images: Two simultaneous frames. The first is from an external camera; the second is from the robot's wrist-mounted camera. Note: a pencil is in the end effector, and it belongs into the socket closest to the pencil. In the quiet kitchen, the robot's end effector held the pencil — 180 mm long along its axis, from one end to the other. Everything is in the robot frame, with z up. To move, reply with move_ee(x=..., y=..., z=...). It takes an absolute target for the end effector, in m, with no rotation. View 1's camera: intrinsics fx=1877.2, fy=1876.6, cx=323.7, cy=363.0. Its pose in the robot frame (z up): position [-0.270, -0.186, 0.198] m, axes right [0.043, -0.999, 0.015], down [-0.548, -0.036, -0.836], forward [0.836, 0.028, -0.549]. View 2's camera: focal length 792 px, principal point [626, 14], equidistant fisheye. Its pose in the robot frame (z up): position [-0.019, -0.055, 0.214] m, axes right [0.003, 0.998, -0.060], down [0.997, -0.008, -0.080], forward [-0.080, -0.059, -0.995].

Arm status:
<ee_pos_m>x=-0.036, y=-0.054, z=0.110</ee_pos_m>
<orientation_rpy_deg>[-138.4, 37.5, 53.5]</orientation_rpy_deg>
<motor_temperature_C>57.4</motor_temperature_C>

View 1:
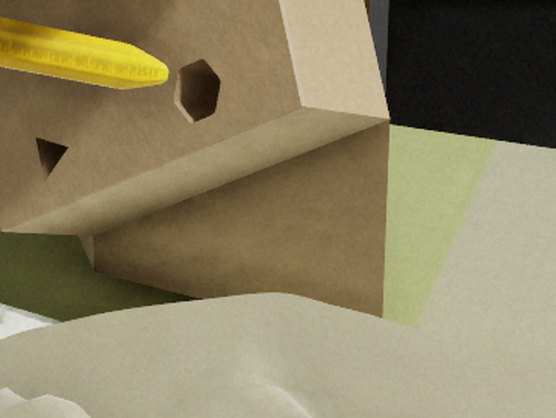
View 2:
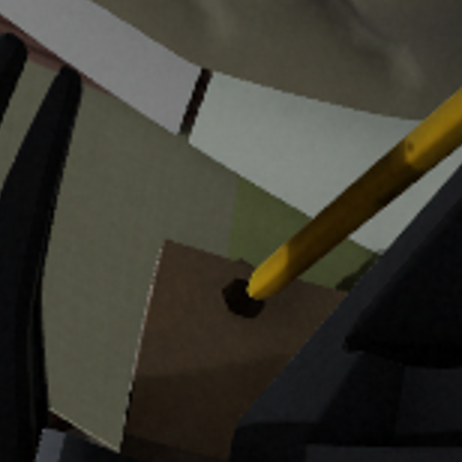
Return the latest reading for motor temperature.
57.4 C

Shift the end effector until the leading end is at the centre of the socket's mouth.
move_ee(x=-0.033, y=-0.059, z=0.106)
